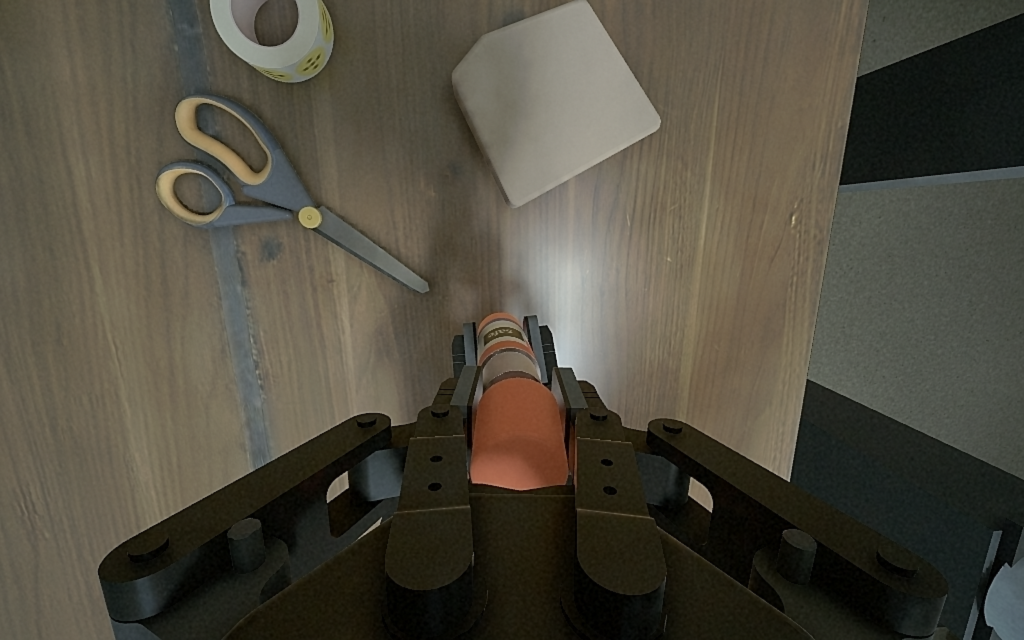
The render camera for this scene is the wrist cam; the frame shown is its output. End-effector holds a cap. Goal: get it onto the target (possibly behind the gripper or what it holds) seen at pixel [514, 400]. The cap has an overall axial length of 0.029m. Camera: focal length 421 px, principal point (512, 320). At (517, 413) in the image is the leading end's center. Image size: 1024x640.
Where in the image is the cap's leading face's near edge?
(509, 378)
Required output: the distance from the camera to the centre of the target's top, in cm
16.0 cm
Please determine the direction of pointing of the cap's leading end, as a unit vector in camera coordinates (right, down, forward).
[0.00, -0.37, 0.93]
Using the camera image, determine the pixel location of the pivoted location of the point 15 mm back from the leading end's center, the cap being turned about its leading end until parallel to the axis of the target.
(522, 435)
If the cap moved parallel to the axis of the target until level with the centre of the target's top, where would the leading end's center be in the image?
(513, 393)
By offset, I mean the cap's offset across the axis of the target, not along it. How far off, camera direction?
3 mm too close to the camera.
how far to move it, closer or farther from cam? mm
farther, 3 mm
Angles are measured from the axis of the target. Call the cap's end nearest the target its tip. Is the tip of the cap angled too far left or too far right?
Too far right
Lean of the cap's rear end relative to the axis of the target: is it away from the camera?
Yes
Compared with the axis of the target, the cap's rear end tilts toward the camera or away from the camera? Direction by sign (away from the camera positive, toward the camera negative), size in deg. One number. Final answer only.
8
